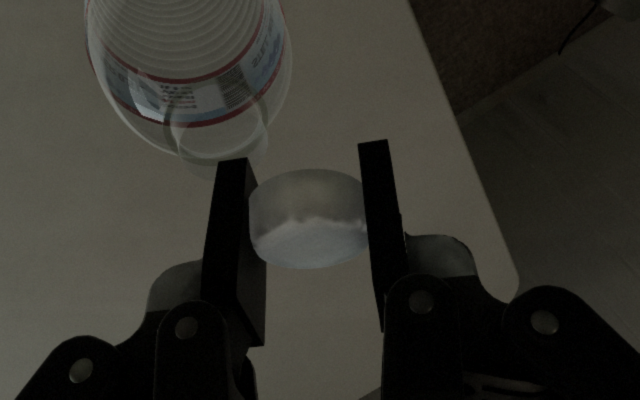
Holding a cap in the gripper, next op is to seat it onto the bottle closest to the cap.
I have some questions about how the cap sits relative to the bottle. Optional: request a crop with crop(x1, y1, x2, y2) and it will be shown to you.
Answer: crop(90, 40, 400, 350)
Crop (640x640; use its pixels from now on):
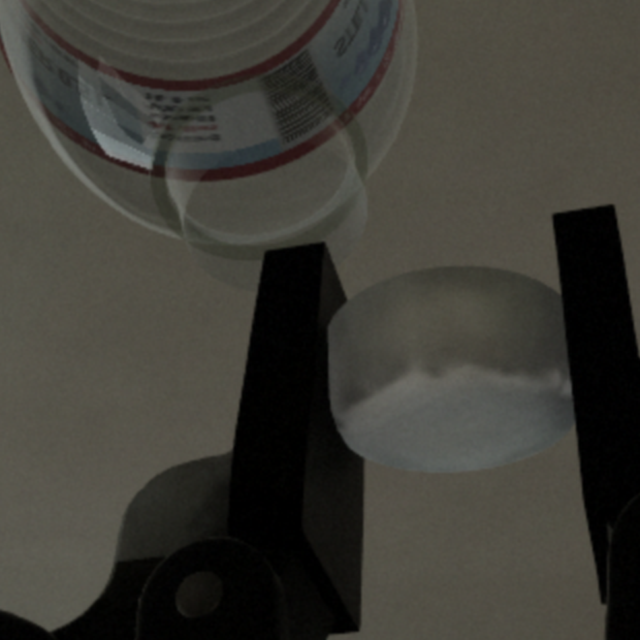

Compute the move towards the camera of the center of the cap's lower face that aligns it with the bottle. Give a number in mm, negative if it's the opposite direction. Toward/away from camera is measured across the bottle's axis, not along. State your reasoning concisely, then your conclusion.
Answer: Leading end at (451, 334), bottle at (278, 220)
Gap along the axis ≈ 21.2 mm
Pushed straight on, it lands at (401, 225)
Its miss has a component of 48.4 px farther from the camera
Scale that way ≈ 6.37 px/mm
Offset = 48.4 / 6.37 = 7.6 mm
Answer: 7.6

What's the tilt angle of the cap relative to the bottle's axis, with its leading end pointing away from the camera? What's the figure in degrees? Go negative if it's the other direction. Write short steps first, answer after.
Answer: If it were straight, the cap would be seen about 46° from end-on
It's seen about 59° from end-on
Its tail end leans 59 - 46 = 13° farther from the camera, so its leading end points closer to the camera
Answer: -13

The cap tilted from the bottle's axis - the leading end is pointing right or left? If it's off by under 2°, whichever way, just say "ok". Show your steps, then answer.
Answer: Leading end at (451, 334)
10 mm back along its center line: (457, 412)
If it were straight, that would be at (479, 395)
The difference has a component of 26.6 px left
At about 9.25 px/mm, that's 26.6 / 9.25 = 2.9 mm
Its tail end leans asin(2.9 / 10) = 17° that way, so its leading end points right
Answer: Right
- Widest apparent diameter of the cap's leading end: 251 px
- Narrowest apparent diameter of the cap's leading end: 128 px
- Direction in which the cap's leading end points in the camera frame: [-0.07, -0.86, 0.51]
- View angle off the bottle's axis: 37°
